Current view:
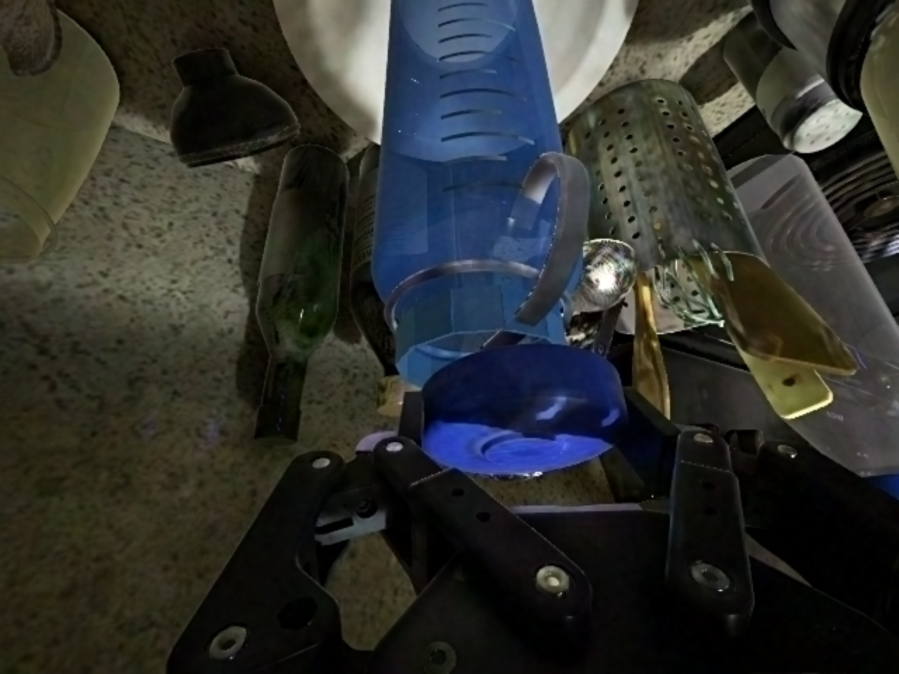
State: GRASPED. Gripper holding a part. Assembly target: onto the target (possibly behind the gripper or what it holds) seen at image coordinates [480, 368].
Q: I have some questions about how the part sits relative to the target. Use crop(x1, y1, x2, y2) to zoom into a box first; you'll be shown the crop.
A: crop(290, 140, 700, 550)
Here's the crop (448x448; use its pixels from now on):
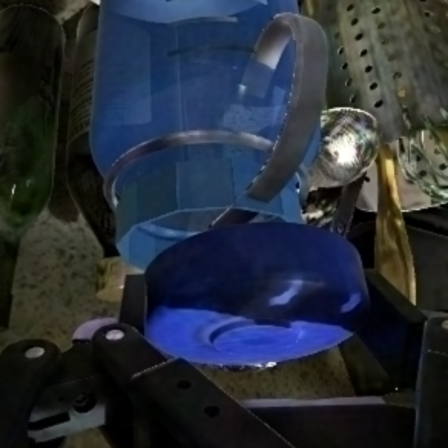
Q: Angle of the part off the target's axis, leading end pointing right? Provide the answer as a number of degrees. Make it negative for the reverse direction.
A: -1
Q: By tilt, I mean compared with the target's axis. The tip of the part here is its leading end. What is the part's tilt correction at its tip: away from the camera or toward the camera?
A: The tip needs 9° toward the camera.
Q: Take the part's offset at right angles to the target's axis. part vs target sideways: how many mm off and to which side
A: 13 mm, right
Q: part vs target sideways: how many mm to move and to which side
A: 13 mm, left
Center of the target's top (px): [208, 249]
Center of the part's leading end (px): [249, 276]
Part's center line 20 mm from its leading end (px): [257, 332]
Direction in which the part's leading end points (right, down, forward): [-0.03, -0.82, 0.57]
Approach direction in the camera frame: [-0.04, -0.89, 0.45]
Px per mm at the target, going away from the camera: 1.1
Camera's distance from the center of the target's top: 16.9 cm
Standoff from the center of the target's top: 0.012 m
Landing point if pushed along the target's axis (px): [246, 245]
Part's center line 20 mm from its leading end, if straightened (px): [256, 335]
